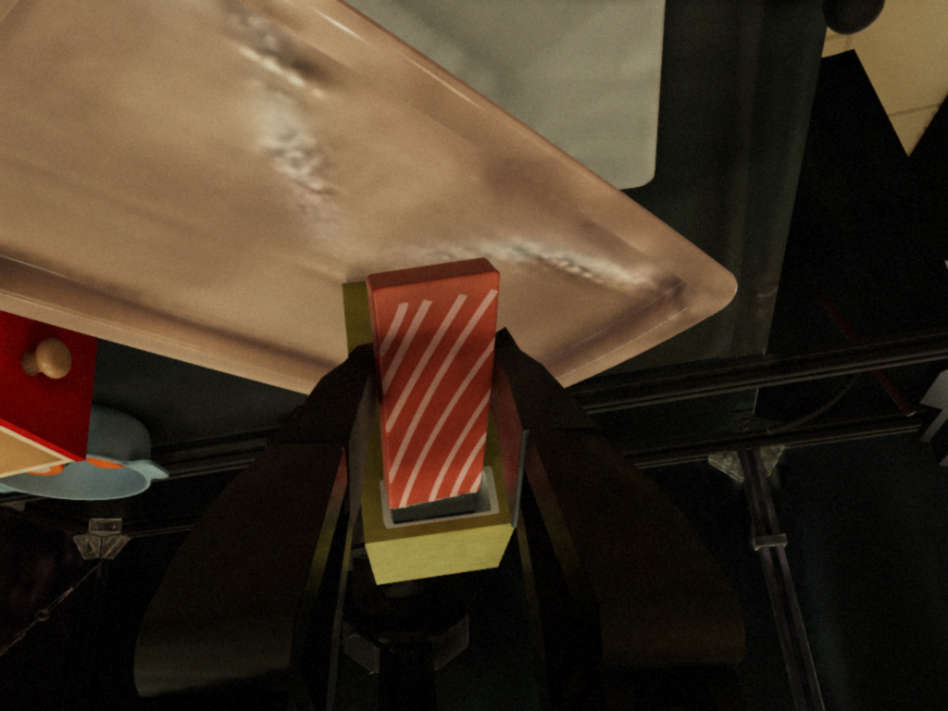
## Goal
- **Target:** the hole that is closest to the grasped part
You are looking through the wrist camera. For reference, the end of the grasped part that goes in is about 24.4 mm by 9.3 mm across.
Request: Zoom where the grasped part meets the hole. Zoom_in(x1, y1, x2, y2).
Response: zoom_in(230, 250, 630, 650)
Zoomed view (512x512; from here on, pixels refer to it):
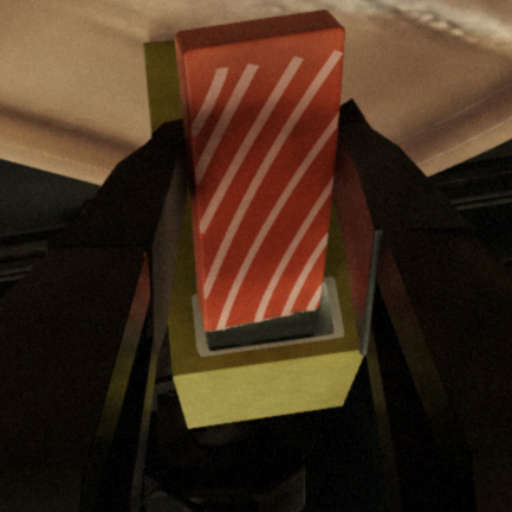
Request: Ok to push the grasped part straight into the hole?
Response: Not yet. Swing the grasped part's rear end 13° closer to the camera, pivoting on its leading end. Twist it 5° clockwise, as seen from its rear end. Move the grasped part 2 mm right and 2 mm closer to the camera. Then push it straight in.
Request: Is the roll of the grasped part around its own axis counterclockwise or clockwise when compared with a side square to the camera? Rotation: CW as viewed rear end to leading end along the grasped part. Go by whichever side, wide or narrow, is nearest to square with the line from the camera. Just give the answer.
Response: counterclockwise
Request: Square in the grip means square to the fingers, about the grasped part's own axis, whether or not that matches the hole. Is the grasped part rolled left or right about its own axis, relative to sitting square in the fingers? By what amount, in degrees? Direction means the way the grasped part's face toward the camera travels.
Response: right, 12°
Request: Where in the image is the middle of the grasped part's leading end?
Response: (258, 303)
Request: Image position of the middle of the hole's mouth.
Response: (267, 315)
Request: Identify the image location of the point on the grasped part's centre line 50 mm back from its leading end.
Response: (259, 150)
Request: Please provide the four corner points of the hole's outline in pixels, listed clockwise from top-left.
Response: (201, 297), (325, 281), (334, 334), (207, 351)
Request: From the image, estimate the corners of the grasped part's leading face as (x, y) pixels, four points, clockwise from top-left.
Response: (196, 298), (309, 274), (320, 309), (204, 334)
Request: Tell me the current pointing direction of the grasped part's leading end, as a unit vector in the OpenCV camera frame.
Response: [-0.05, 0.65, 0.76]
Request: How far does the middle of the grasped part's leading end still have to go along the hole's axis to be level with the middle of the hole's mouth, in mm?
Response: 3 mm
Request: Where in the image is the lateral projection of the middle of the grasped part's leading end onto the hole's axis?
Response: (268, 311)
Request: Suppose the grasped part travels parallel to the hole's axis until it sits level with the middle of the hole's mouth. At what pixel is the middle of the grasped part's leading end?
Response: (258, 308)
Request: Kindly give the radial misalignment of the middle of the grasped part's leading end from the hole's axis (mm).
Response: 3 mm
